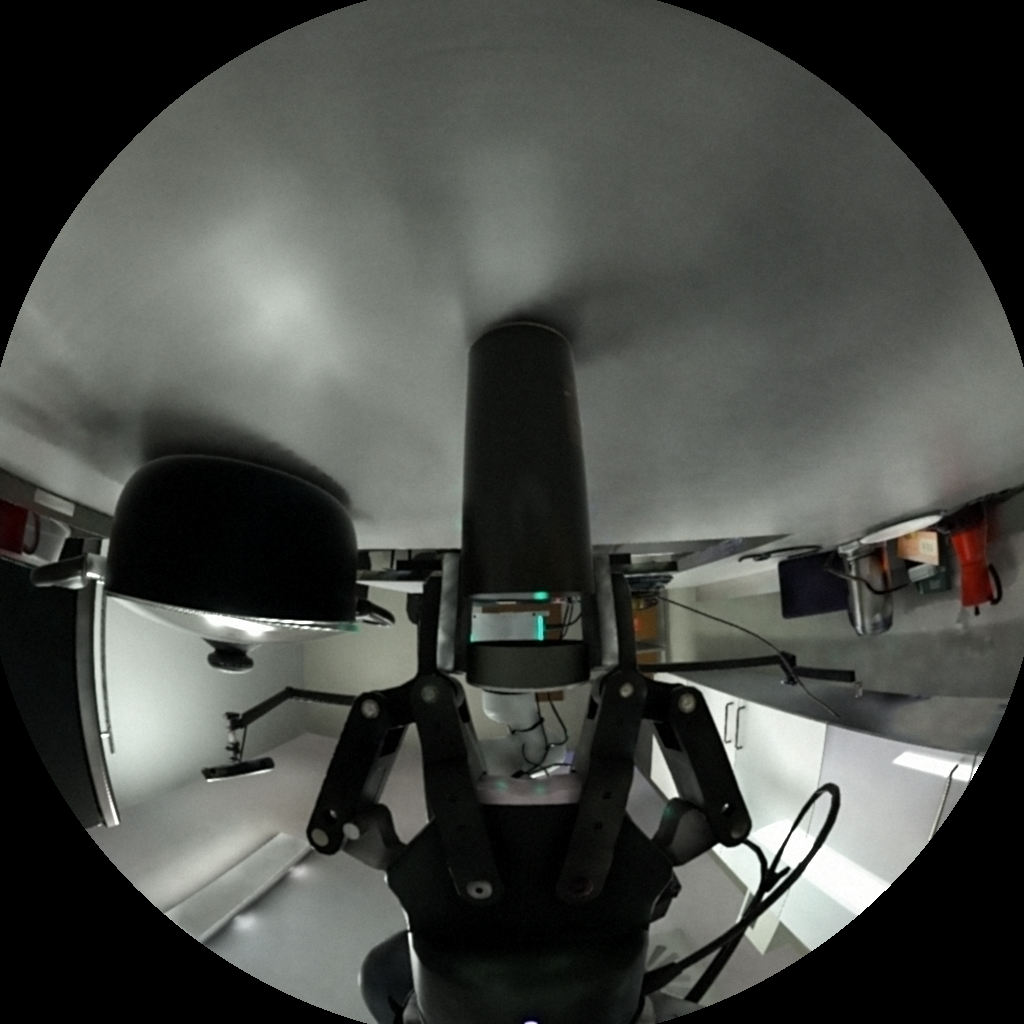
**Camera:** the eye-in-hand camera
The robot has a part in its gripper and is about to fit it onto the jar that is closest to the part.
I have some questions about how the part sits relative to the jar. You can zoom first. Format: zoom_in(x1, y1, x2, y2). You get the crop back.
zoom_in(400, 530, 630, 760)
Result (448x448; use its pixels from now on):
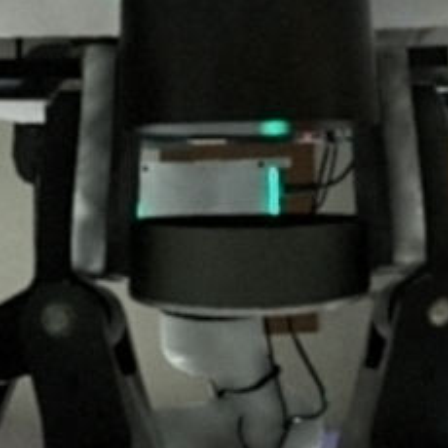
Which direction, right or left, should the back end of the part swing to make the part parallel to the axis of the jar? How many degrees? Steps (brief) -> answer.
Leading end at [248, 219]
10 mm back along its center line: [249, 277]
If it were straight, that would be at [249, 277]
The difference has a component of 0.7 px left
At about 6.01 px/mm, that's 0.7 / 6.01 = 0.1 mm
Its back end leans asin(0.1 / 10) = 1° that way, so its leading end points right
So: 1° right
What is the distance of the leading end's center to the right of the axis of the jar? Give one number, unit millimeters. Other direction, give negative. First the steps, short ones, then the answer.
Leading end at [248, 219], jar at [249, 129]
Gap along the axis ≈ 14.8 mm
Pushed straight on, it lands at [246, 132]
Its miss has a component of 2.6 px left
Scale that way ≈ 6.19 px/mm
Offset = 2.6 / 6.19 = 0.4 mm
So: -0.4
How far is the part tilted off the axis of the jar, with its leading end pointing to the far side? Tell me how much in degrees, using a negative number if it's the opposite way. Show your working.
Leading end at [248, 219]
10 mm back along its center line: [249, 277]
If it were straight, that would be at [249, 277]
The difference has a component of 0.2 px to the near side
At about 0.95 px/mm, that's 0.2 / 0.95 = 0.2 mm
Its back end leans asin(0.2 / 10) = 1° that way, so its leading end points to the far side
So: 1
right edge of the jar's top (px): [378, 124]
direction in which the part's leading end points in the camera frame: [-0.01, -0.96, 0.29]
